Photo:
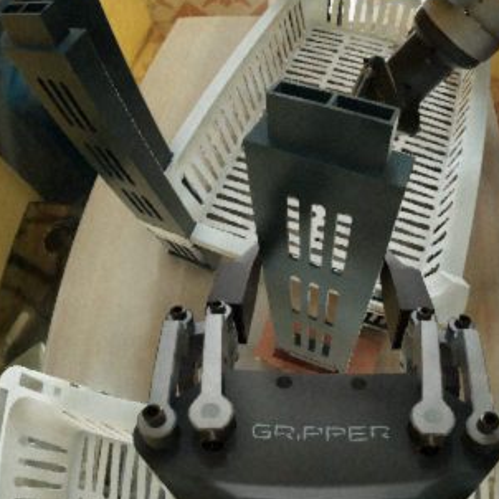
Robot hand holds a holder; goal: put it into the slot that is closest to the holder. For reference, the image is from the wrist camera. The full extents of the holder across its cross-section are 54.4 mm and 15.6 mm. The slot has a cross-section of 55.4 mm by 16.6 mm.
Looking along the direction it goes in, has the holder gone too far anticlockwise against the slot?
No

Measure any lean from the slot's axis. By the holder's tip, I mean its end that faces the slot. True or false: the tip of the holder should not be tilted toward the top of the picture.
False

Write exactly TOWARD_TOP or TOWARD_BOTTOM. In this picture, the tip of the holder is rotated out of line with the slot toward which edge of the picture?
TOWARD_BOTTOM

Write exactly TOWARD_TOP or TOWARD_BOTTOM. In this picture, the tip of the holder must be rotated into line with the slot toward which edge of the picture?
TOWARD_TOP

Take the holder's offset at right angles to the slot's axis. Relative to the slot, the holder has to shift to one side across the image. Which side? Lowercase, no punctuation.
left

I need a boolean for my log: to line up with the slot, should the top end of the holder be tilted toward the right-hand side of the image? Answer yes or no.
no
